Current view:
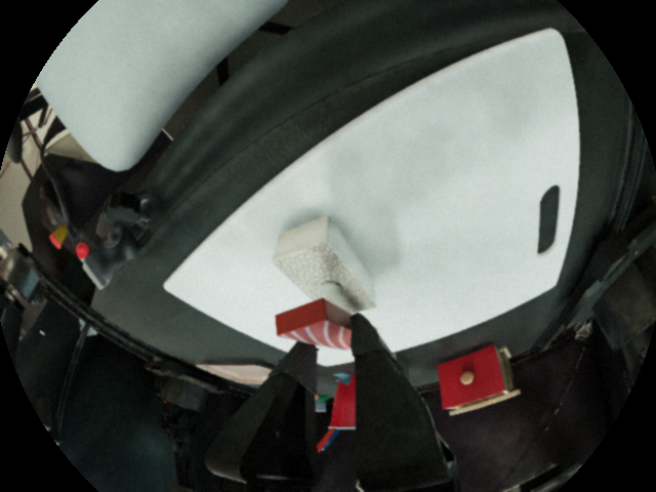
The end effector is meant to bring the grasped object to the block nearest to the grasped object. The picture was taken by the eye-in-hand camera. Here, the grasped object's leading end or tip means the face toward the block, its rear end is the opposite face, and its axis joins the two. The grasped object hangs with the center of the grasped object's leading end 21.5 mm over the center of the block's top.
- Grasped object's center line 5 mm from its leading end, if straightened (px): [336, 332]
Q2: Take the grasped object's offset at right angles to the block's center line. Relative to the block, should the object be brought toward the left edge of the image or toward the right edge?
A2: It should be brought toward the left edge.
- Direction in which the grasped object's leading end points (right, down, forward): [-0.18, -0.79, 0.58]
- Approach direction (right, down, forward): [0.02, -0.71, 0.70]
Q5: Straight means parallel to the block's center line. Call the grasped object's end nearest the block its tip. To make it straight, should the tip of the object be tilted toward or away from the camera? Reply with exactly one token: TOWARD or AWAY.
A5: AWAY
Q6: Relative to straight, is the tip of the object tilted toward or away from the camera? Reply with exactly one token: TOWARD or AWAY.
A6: TOWARD
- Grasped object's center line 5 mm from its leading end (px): [338, 332]
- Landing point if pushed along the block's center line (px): [336, 290]
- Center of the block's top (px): [330, 290]
